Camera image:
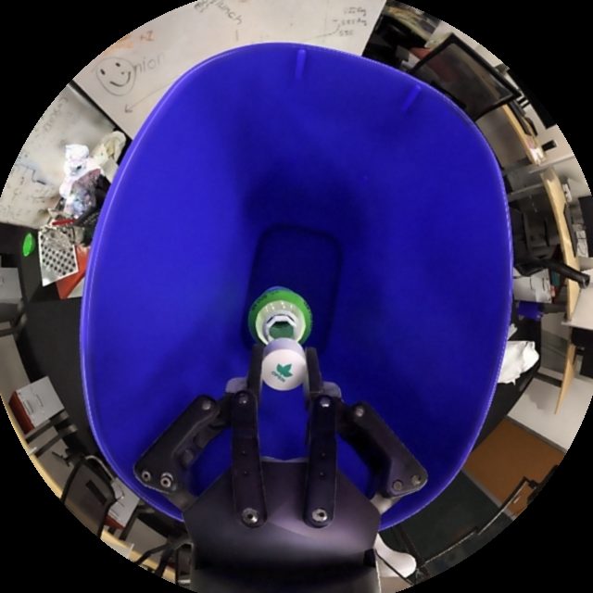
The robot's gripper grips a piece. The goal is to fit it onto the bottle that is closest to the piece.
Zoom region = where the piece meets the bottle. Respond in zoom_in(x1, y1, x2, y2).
zoom_in(230, 290, 350, 410)
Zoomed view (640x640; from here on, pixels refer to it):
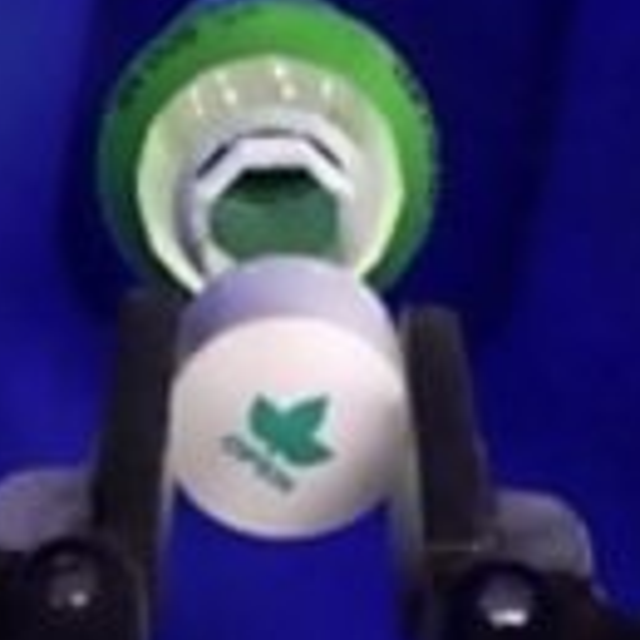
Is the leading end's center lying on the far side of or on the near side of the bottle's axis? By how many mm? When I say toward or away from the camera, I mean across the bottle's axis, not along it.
13.5 mm to the far side
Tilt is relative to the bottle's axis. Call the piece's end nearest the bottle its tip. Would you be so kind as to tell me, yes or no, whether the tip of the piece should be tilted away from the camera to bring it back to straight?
Yes
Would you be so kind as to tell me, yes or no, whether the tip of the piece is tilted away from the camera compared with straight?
No
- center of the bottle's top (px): (275, 236)
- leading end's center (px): (285, 360)
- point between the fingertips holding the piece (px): (287, 345)
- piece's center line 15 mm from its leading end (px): (286, 412)
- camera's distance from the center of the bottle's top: 16.3 cm
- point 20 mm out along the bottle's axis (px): (279, 274)
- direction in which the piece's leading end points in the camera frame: [-0.07, -0.15, 0.99]
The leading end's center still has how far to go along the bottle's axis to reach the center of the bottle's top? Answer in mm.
Hard to tell from nearly end-on: probably 9 to 26 mm. A look from the side would help.
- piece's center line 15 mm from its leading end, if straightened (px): (289, 402)
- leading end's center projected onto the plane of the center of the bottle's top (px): (281, 328)
